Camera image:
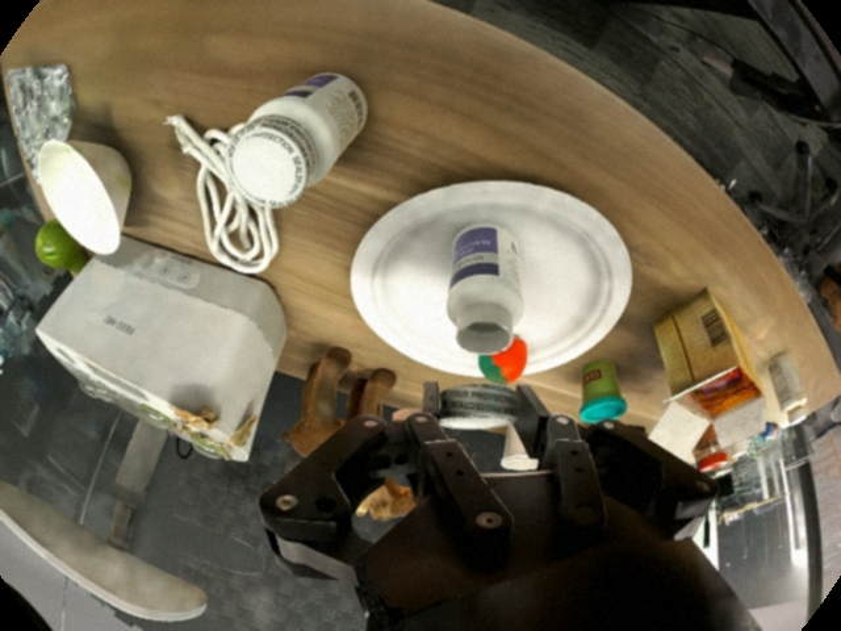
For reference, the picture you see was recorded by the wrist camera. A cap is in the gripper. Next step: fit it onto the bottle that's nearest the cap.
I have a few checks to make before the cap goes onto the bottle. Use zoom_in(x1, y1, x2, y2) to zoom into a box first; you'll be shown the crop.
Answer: zoom_in(400, 320, 570, 490)
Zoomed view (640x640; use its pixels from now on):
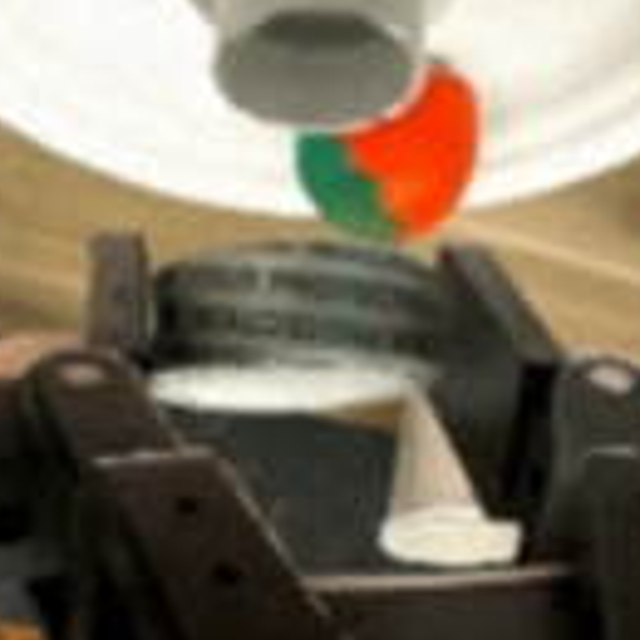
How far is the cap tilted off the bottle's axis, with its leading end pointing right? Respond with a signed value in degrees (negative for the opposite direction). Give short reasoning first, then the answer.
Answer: Leading end at [290, 277]
10 mm back along its center line: [291, 350]
If it were straight, that would be at [285, 345]
The difference has a component of 5.8 px right
At about 7.66 px/mm, that's 5.8 / 7.66 = 0.8 mm
Its rear end leans asin(0.8 / 10) = 5° that way, so its leading end points left
=> -5
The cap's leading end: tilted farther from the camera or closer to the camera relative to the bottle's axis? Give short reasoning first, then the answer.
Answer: If it were straight, the cap would be seen about 63° from end-on
It's seen about 76° from end-on
Its rear end leans 76 - 63 = 13° farther from the camera, so its leading end points closer to the camera
=> closer
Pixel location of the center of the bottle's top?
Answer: [318, 75]
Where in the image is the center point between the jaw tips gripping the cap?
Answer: [284, 304]
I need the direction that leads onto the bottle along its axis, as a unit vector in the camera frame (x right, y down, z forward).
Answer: [0.13, -0.77, 0.62]
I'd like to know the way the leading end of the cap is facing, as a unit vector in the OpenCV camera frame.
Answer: [0.03, -0.89, 0.46]
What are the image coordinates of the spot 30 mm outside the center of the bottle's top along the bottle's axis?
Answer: [312, 255]
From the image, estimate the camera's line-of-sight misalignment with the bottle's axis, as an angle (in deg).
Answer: 54
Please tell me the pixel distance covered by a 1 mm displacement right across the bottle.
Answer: 6.7
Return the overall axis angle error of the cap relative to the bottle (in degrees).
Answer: 13
